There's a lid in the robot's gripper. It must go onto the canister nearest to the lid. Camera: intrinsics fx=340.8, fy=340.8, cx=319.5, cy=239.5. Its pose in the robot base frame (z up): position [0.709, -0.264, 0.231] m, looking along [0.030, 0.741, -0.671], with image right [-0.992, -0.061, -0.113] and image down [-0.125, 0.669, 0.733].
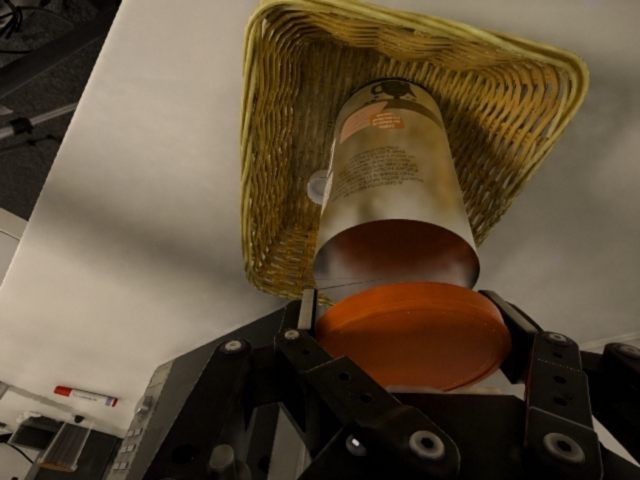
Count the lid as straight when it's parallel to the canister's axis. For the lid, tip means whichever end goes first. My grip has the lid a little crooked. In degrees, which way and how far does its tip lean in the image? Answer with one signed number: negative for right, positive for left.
7°

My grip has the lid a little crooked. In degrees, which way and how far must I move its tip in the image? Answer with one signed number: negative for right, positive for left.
-7°

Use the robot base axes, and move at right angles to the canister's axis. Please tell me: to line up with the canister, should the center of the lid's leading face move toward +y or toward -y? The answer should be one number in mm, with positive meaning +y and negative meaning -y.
-6.8

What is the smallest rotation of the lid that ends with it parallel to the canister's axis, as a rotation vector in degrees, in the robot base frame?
[-4, 6, 0]

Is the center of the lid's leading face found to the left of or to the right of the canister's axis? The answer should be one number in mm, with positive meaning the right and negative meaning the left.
3.3

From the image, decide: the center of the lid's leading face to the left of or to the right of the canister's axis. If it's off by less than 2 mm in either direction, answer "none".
Right

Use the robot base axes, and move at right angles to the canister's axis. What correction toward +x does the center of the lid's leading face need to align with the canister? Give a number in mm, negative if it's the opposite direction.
5.1

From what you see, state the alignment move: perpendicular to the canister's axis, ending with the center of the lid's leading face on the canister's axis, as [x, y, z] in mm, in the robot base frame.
[5.1, -6.8, 0.0]

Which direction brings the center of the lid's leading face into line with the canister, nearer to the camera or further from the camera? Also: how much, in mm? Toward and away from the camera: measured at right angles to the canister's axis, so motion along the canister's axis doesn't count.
Nearer, 7.9 mm

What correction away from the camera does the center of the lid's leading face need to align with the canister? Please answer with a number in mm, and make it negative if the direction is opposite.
-7.9

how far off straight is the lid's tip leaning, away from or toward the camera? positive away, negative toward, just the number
+3°

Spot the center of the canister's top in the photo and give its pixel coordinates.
(392, 277)

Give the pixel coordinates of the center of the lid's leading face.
(403, 340)

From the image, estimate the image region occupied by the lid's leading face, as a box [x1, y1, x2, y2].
[311, 281, 501, 380]

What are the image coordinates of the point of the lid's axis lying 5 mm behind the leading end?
(405, 351)

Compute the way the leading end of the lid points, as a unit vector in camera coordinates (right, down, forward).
[0.00, -0.69, 0.72]

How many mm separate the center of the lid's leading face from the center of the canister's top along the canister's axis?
26.3 mm

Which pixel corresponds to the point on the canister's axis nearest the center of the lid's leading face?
(394, 330)

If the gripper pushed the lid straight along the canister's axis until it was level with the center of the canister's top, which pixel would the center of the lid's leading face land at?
(400, 287)

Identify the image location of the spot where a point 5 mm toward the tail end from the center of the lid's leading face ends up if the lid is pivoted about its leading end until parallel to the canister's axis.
(403, 351)
